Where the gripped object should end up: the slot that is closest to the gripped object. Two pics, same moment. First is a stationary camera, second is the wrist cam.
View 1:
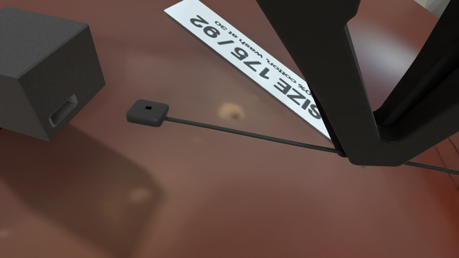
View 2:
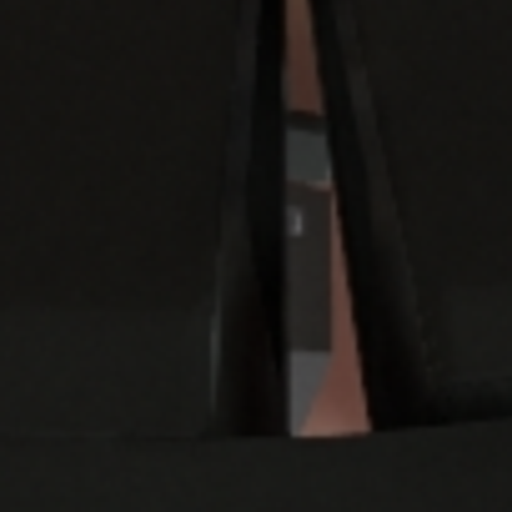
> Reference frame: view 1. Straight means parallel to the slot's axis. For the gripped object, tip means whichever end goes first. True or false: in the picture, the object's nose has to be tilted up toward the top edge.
True
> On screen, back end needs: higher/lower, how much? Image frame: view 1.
Lower, 3.8°
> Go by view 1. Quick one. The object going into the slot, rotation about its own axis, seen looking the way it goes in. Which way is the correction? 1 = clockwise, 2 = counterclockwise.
2
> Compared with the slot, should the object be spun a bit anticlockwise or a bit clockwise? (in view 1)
anticlockwise
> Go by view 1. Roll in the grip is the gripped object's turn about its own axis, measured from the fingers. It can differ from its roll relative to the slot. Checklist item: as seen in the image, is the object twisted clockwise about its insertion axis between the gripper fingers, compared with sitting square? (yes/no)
Yes
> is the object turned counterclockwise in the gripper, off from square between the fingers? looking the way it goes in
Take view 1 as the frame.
no
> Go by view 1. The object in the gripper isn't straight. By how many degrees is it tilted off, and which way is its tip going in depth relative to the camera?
7.4°, tip toward the camera
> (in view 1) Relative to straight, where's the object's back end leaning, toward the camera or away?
It's leaning away from the camera.
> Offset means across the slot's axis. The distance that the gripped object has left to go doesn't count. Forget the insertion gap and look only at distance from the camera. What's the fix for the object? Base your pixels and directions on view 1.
Move it away from the camera.
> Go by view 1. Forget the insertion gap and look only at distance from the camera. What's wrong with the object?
Too close to the camera.
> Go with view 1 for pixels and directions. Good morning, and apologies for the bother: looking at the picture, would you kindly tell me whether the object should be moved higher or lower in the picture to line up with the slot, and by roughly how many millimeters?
Lower, by 6 mm
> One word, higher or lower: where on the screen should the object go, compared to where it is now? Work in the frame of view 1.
lower
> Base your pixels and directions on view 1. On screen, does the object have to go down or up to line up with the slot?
Down
